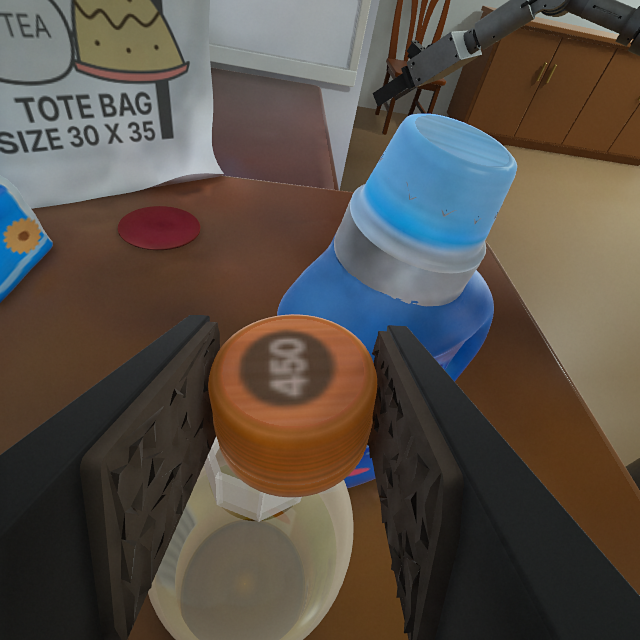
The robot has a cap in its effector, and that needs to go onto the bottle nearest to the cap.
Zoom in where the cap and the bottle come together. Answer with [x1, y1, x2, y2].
[110, 280, 410, 580]
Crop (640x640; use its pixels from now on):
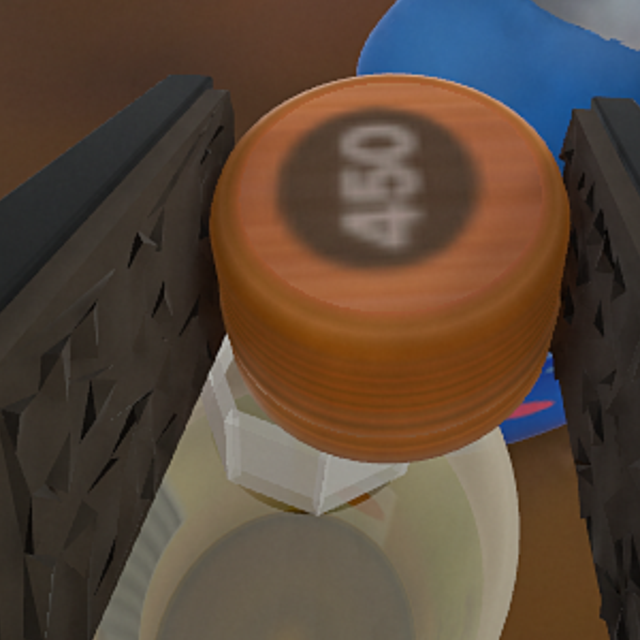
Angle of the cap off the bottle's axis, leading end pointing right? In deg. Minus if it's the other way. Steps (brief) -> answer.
Leading end at [393, 306]
10 mm back along its center line: [392, 245]
If it were straight, that would be at [405, 250]
The difference has a component of 13.6 px left
At about 10.85 px/mm, that's 13.6 / 10.85 = 1.3 mm
Its top leans asin(1.3 / 10) = 7° that way, so its leading end points right
Answer: 7
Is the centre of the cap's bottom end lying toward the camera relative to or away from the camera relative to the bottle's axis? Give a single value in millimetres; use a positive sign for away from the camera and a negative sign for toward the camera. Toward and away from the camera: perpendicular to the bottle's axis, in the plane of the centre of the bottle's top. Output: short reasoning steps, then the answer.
Leading end at [393, 306], bottle at [327, 328]
Gap along the axis ≈ 5.1 mm
Pushed straight on, it lands at [387, 331]
Its miss has a component of 6.4 px away from the camera
Scale that way ≈ 8.83 px/mm
Offset = 6.4 / 8.83 = 0.7 mm
Answer: 0.7
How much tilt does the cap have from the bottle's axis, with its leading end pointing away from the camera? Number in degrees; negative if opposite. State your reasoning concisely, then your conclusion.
If it were straight, the cap would be seen about 30° from end-on
It's seen about 33° from end-on
Its top leans 33 - 30 = 3° away from the camera, so its leading end points toward the camera
Answer: -3
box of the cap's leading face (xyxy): [231, 185, 551, 466]
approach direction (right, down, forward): [-0.16, 0.70, 0.70]
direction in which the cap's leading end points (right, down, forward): [-0.04, 0.74, 0.67]
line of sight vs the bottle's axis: 28°
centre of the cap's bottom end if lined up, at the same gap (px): [330, 303]
